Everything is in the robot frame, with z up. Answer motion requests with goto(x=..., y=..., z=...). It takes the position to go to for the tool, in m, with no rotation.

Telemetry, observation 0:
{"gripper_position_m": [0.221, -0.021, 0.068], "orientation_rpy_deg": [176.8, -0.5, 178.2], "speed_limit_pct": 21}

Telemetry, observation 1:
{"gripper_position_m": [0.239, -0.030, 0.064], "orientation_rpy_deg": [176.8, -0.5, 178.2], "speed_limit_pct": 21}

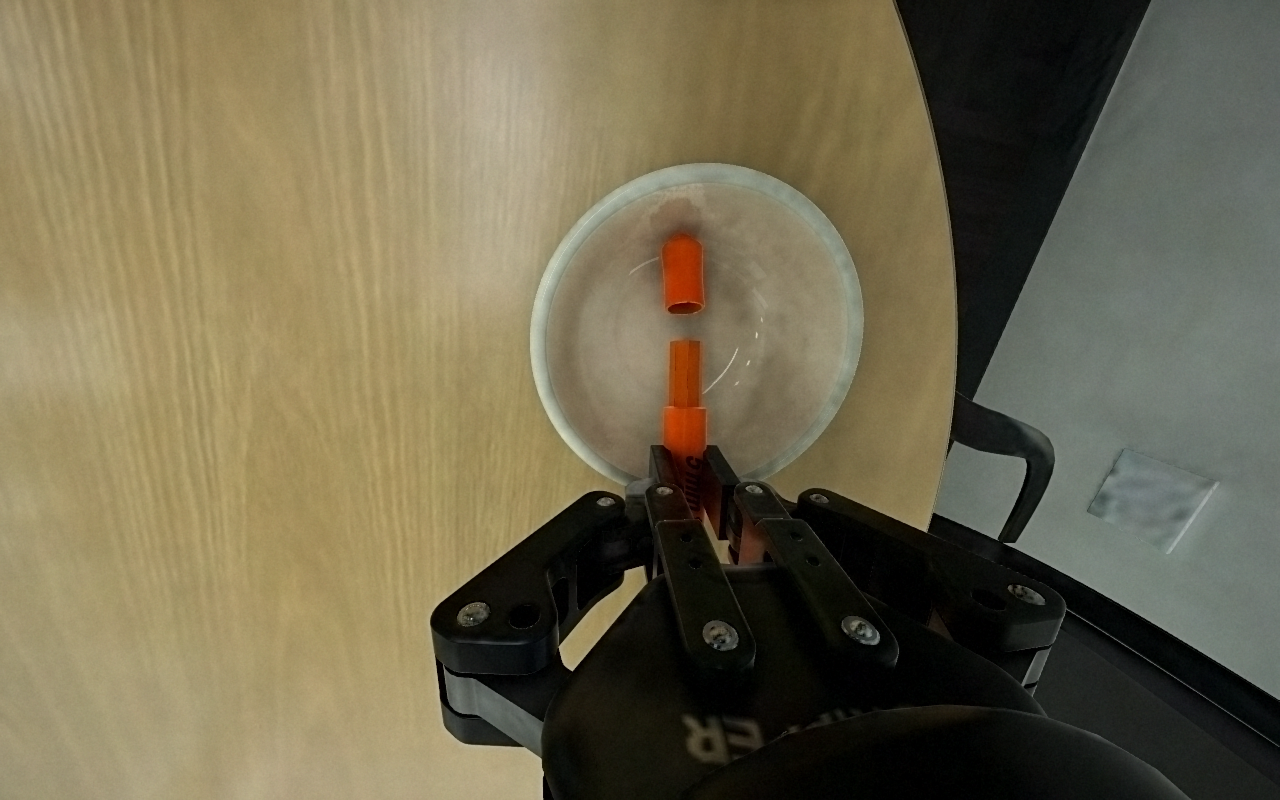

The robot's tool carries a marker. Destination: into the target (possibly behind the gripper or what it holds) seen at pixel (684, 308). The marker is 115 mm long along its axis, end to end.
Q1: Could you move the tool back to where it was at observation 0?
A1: goto(x=0.221, y=-0.021, z=0.068)
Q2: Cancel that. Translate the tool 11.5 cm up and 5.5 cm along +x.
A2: goto(x=0.294, y=-0.030, z=0.179)
